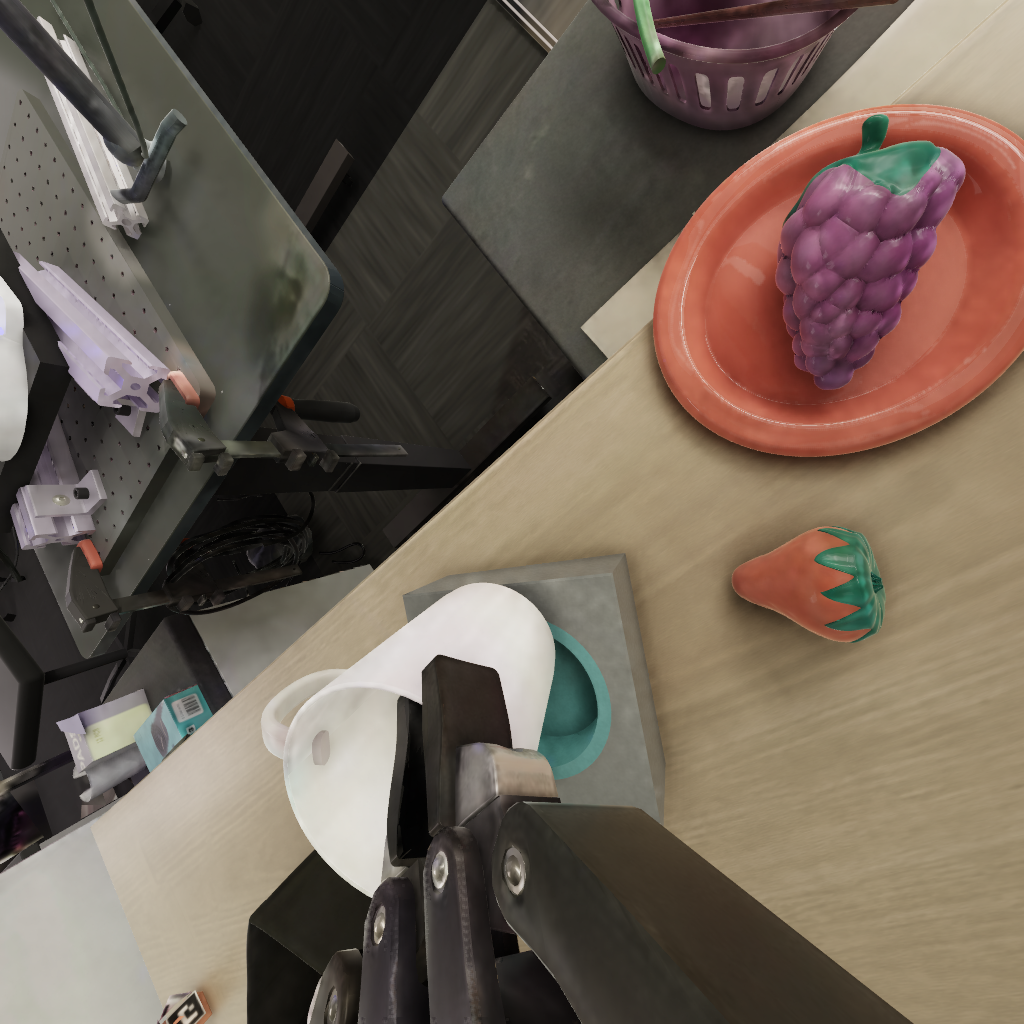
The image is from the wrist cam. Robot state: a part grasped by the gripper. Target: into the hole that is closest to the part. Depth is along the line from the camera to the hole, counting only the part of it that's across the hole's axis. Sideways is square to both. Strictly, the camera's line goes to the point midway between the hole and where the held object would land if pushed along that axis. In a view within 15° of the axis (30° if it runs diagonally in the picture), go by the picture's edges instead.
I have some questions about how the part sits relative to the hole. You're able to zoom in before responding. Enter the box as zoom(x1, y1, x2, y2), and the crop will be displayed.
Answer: zoom(390, 430, 770, 810)
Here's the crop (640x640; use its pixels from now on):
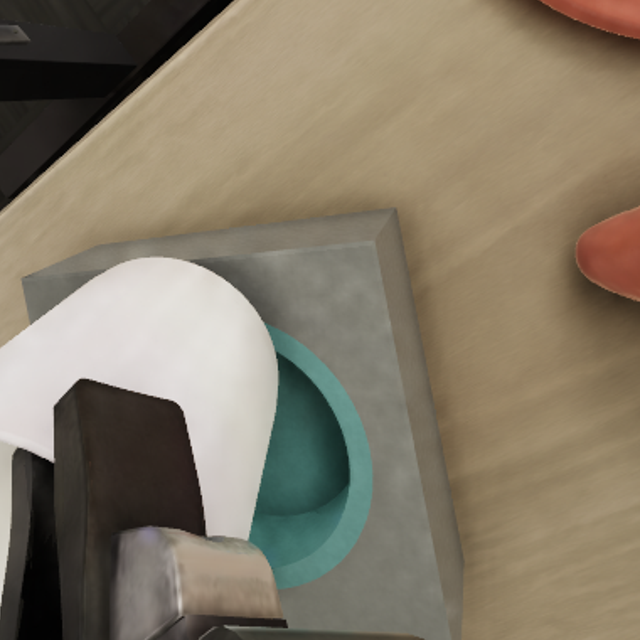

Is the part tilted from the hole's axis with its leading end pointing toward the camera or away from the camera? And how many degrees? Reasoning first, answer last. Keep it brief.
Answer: If it were straight, the part would be seen about 35° from end-on
It's seen about 36° from end-on
Its rear end leans 36 - 35 = 1° away from the camera, so its leading end points toward the camera
Answer: 1° toward

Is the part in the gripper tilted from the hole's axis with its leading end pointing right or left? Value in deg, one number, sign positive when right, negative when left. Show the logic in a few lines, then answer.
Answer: Leading end at (168, 363)
10 mm back along its center line: (157, 383)
If it were straight, that would be at (152, 378)
The difference has a component of 6.3 px right
At about 3.74 px/mm, that's 6.3 / 3.74 = 1.7 mm
Its rear end leans asin(1.7 / 10) = 10° that way, so its leading end points left
Answer: -10

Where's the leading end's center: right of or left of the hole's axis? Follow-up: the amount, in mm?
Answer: 29.3 mm left

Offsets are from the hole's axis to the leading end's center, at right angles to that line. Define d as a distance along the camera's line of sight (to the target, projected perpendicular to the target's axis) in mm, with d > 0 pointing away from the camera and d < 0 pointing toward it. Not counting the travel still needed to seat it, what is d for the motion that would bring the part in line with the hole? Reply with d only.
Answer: 10.9

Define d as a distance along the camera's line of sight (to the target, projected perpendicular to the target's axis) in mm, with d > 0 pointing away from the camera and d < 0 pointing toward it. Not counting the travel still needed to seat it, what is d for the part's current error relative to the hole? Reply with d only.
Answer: -10.9
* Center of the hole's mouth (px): (232, 451)
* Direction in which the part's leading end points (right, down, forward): [0.27, -0.20, 0.94]
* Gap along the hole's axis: 6.9 mm
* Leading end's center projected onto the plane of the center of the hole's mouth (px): (179, 354)
